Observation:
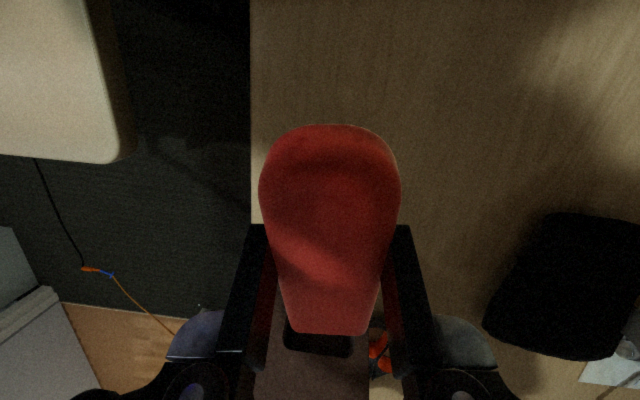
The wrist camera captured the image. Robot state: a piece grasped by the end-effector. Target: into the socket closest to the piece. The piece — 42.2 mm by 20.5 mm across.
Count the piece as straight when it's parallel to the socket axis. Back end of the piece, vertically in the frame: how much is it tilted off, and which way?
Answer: 6°, up
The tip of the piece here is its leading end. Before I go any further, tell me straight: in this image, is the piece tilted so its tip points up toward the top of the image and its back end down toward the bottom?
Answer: No
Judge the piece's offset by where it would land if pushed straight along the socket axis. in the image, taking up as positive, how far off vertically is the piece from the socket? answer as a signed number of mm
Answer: +2.4 mm
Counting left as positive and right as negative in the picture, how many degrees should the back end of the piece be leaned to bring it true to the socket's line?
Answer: -5°
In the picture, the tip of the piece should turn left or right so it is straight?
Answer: left
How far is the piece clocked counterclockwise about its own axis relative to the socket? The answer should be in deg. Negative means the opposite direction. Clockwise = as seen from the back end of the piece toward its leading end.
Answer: 4
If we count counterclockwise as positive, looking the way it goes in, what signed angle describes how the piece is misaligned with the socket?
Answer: 4°
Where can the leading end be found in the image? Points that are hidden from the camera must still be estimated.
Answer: [328, 314]
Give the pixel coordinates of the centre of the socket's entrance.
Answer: [319, 331]
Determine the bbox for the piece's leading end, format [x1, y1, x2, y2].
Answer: [290, 295, 367, 336]
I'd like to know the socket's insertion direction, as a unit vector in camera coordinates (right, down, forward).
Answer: [-0.06, 0.61, 0.79]
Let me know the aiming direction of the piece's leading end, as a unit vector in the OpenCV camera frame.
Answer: [0.02, 0.69, 0.72]
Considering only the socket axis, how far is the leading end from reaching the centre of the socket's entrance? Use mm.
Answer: Unclear when looking along the axis: roughly 20 to 40 mm. A look from the side would settle it.
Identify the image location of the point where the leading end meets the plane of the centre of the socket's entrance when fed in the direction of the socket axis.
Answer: [323, 327]
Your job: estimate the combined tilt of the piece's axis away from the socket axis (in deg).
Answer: 8
